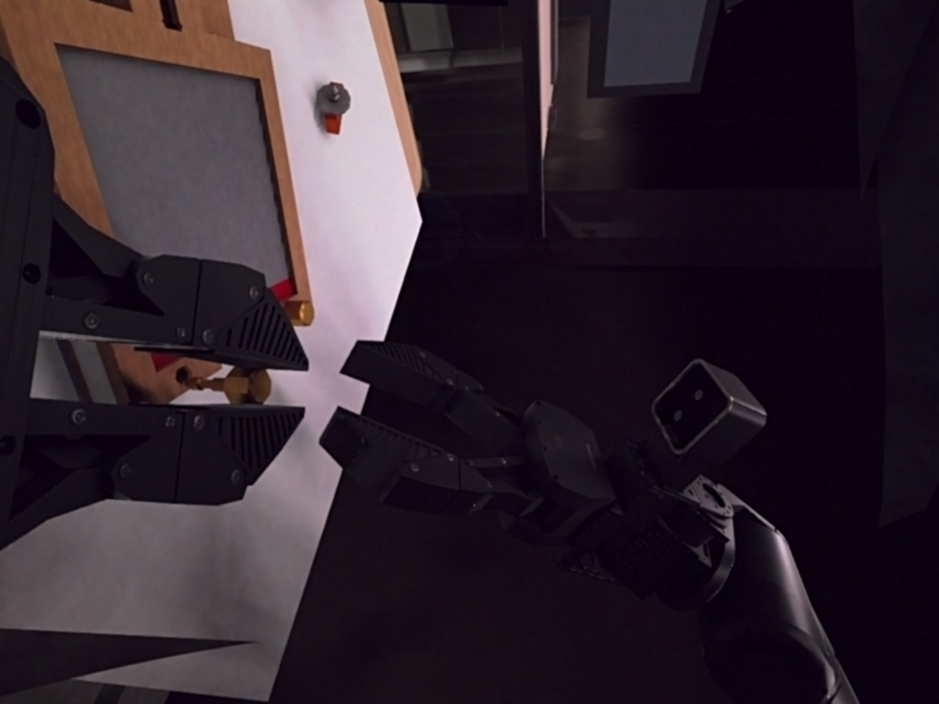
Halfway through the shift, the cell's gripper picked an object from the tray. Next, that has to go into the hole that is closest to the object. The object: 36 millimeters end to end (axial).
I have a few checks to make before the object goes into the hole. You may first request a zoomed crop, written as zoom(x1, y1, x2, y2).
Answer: zoom(120, 320, 270, 470)
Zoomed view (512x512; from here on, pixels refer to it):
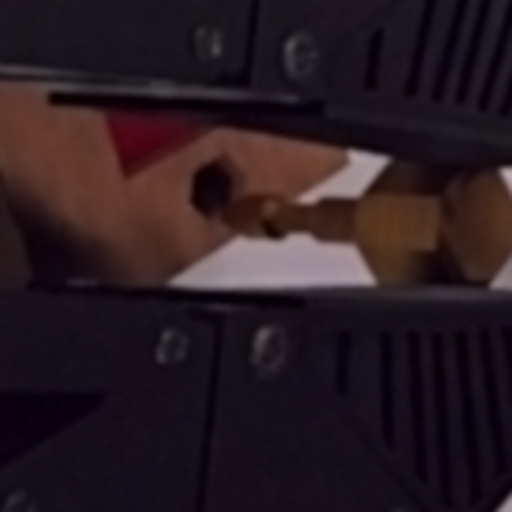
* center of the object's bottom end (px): (225, 215)
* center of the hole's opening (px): (218, 190)
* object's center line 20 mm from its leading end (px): (366, 221)
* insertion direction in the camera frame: [-0.98, -0.05, 0.20]
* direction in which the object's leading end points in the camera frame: [-0.98, -0.03, 0.21]
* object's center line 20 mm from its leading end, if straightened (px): (367, 224)
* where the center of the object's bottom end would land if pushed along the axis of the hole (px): (180, 212)
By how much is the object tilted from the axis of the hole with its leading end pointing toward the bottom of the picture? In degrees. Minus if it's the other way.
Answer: 1
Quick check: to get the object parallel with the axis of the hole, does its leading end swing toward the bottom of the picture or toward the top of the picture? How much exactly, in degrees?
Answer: 1 degree up
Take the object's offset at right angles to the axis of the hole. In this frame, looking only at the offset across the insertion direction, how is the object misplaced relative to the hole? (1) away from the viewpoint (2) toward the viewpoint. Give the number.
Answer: 2
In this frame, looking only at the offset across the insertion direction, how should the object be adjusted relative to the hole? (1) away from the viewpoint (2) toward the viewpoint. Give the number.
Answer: 1
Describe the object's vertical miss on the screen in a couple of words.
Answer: Too far down
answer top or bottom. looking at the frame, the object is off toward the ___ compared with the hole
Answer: bottom
